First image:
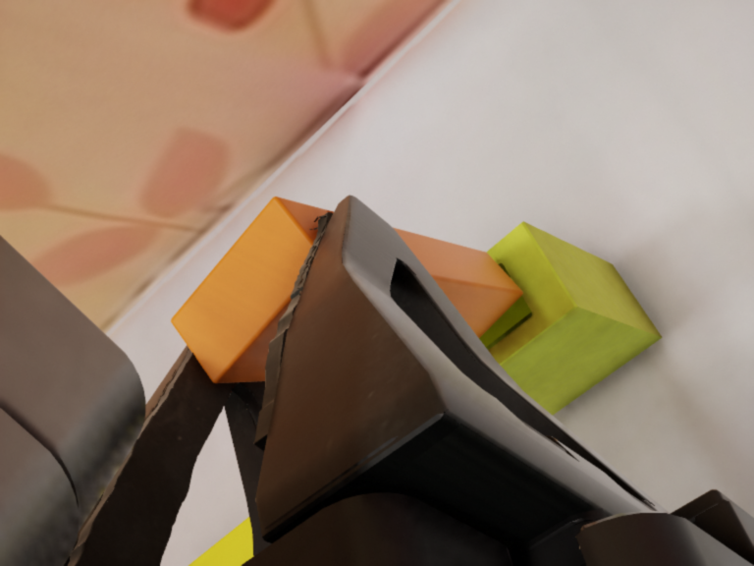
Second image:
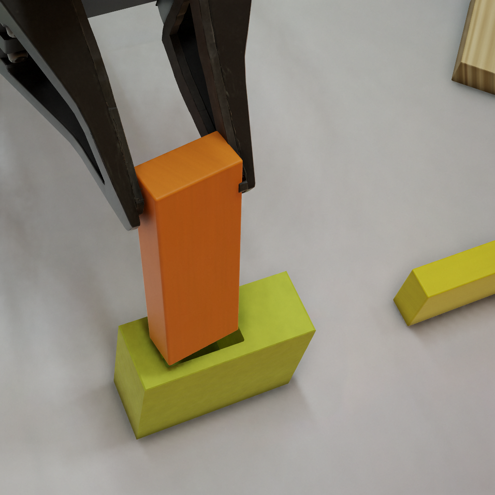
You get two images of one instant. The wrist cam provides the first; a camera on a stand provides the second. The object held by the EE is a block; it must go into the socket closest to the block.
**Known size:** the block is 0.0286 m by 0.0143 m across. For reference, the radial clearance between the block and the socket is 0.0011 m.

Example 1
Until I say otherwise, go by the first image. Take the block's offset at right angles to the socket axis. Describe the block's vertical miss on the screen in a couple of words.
Too far up
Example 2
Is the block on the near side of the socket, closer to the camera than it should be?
Yes
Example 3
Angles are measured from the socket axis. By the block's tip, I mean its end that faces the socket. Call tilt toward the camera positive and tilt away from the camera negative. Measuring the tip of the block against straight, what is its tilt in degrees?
-10°
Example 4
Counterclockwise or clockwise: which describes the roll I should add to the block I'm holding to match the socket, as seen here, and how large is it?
Clockwise, 8°.
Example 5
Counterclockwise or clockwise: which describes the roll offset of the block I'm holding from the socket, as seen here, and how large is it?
Counterclockwise, 8°.
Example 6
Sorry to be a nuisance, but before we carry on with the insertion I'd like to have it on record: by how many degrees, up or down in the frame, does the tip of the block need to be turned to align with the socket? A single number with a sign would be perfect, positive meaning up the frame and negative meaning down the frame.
-4°
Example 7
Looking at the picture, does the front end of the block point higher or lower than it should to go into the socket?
higher
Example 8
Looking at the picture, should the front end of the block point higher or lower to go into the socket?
lower
